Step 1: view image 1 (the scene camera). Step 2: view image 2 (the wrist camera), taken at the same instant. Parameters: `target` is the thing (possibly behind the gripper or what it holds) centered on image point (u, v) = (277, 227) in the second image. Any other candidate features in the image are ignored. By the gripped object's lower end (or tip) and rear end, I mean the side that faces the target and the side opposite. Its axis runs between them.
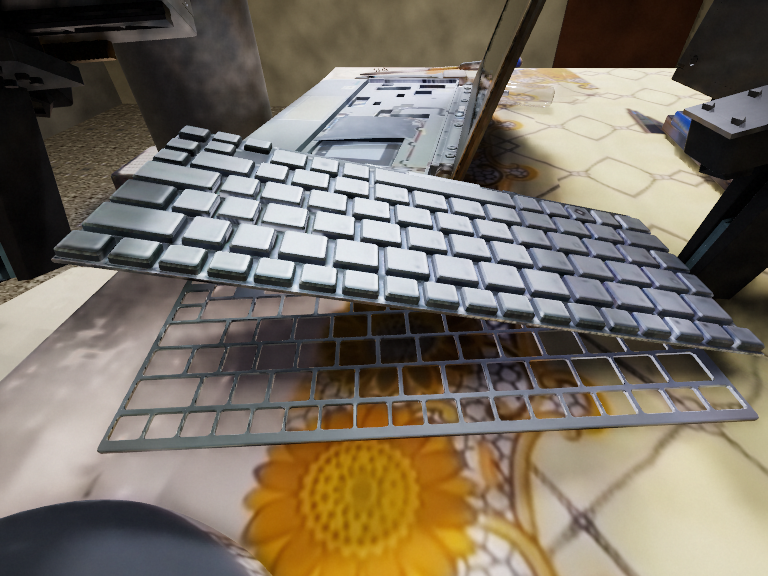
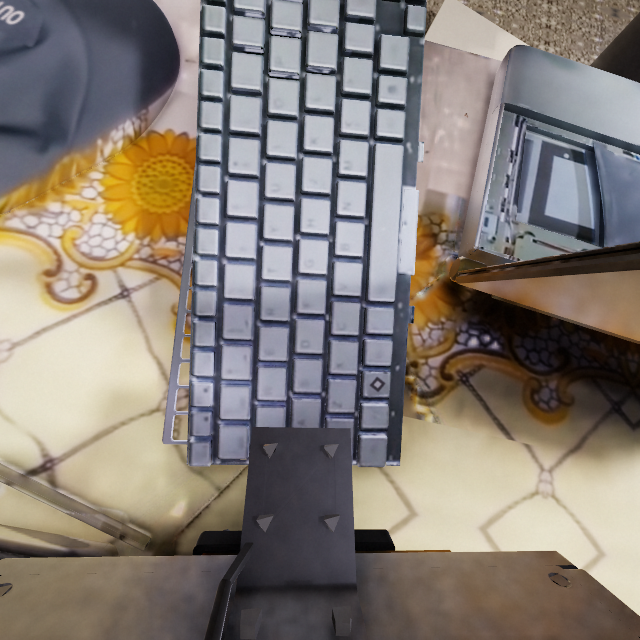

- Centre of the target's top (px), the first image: (415, 328)
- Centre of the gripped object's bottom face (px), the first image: (440, 230)
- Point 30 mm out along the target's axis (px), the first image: (417, 283)
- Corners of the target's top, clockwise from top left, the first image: (191, 270), (620, 249), (764, 419), (92, 453)
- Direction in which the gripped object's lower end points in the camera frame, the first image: [-0.21, 0.73, 0.65]
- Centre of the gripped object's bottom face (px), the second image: (310, 206)
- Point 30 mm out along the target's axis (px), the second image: (275, 199)
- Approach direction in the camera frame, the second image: [-0.08, 0.20, 0.98]
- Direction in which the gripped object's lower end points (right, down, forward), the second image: [-0.08, -0.04, 1.00]
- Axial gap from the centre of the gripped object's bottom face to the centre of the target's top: 45 mm
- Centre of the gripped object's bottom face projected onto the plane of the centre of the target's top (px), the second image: (306, 247)
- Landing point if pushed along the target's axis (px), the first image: (435, 301)
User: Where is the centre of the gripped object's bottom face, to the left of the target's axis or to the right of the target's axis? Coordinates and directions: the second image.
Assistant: Right
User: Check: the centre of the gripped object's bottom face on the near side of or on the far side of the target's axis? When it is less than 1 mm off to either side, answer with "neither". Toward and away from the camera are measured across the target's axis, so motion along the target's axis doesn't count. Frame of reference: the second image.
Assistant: Near side
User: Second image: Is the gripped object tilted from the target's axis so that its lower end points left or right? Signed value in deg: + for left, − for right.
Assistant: -1
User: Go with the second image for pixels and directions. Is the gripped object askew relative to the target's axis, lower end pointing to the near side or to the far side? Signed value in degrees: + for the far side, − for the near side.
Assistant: 14
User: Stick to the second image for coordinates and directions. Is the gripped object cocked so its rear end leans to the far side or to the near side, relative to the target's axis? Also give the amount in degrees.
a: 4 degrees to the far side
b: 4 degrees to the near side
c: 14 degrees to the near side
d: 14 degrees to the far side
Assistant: c
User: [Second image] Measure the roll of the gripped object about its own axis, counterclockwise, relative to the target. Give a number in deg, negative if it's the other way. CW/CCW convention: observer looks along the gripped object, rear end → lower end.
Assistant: 0
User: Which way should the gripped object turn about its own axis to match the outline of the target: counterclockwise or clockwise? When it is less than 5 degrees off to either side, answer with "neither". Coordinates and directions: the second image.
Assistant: neither
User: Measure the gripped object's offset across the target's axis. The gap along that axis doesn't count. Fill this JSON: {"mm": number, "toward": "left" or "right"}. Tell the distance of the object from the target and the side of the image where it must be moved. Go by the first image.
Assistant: {"mm": 9, "toward": "left"}
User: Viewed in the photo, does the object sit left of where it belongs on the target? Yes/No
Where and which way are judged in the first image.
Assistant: No
